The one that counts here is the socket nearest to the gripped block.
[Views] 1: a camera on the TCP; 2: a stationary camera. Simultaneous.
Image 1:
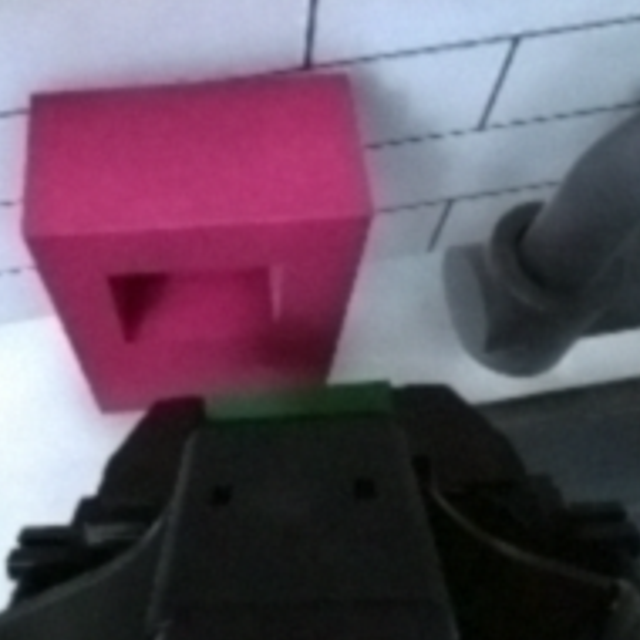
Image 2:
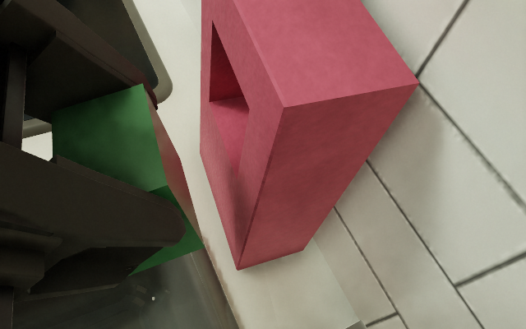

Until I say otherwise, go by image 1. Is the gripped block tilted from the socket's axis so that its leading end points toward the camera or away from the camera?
toward

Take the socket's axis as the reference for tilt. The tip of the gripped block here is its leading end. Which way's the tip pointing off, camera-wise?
Toward the camera.

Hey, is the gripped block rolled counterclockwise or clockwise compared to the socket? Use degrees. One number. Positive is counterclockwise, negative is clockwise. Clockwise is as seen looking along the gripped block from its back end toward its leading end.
+6

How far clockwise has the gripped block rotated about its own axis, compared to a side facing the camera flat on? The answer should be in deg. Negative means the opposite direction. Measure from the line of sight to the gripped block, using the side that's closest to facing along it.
-1

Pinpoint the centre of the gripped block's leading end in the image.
(298, 395)

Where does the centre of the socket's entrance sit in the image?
(197, 307)

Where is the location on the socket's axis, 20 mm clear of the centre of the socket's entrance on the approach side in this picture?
(202, 393)

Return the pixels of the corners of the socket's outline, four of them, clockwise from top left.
(106, 275), (283, 264), (275, 334), (125, 343)

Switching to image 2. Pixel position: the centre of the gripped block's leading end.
(175, 169)

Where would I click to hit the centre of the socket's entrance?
(225, 105)

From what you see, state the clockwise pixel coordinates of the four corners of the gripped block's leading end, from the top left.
(142, 83), (180, 159), (205, 247), (167, 184)

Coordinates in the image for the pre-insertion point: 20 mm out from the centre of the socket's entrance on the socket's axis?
(165, 115)

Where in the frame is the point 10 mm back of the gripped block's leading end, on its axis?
(142, 180)

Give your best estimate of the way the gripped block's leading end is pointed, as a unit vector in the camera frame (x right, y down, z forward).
[0.94, -0.33, 0.11]

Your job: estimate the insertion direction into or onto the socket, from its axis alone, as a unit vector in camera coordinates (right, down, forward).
[0.93, -0.21, 0.30]

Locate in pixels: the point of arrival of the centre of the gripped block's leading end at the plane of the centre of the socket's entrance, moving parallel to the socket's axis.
(243, 154)

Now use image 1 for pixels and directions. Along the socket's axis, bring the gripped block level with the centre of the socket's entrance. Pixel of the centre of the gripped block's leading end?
(286, 302)
